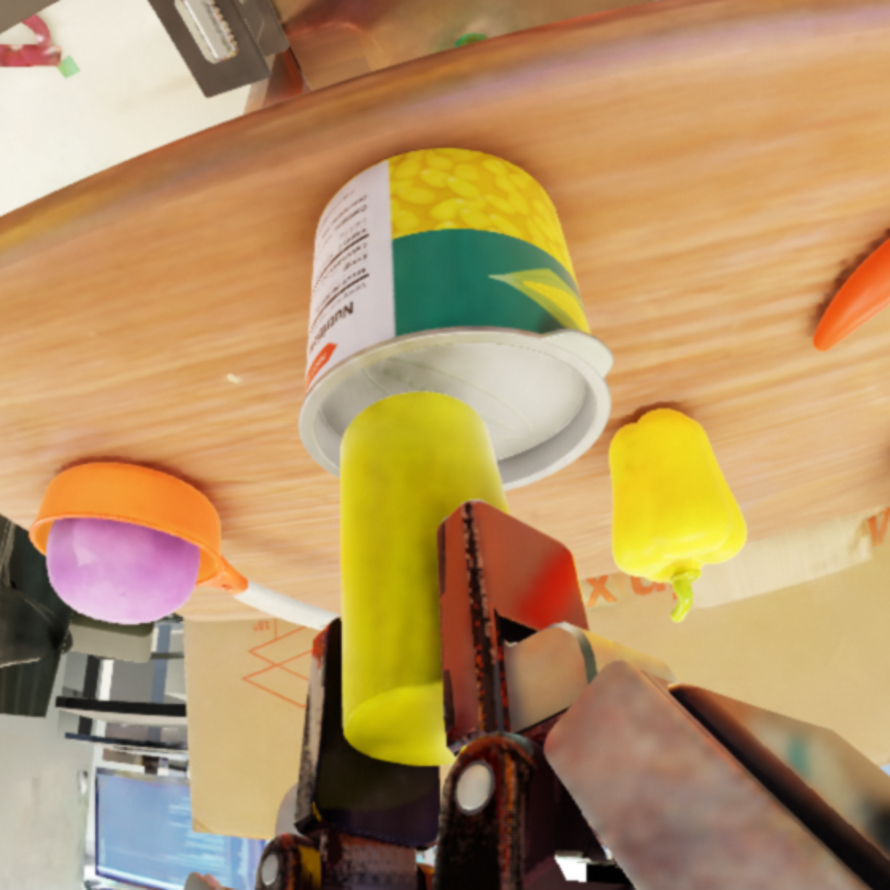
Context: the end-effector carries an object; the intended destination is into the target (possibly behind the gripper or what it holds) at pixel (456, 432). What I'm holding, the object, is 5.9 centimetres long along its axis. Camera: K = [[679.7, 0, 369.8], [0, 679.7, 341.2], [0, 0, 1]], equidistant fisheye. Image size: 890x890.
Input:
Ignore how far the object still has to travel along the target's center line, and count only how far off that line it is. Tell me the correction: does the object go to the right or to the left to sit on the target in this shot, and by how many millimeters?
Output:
To the right, 8.6 millimeters
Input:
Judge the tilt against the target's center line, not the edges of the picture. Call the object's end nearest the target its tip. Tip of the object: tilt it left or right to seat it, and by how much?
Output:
Right by 4°
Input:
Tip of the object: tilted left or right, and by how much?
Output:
Left by 4°
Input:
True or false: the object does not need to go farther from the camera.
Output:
False
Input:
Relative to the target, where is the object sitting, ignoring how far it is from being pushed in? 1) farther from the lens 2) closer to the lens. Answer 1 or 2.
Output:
2
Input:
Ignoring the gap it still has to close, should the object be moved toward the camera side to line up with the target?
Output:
No
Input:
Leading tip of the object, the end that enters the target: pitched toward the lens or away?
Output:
Away
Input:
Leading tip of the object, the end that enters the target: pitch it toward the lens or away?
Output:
Toward the lens
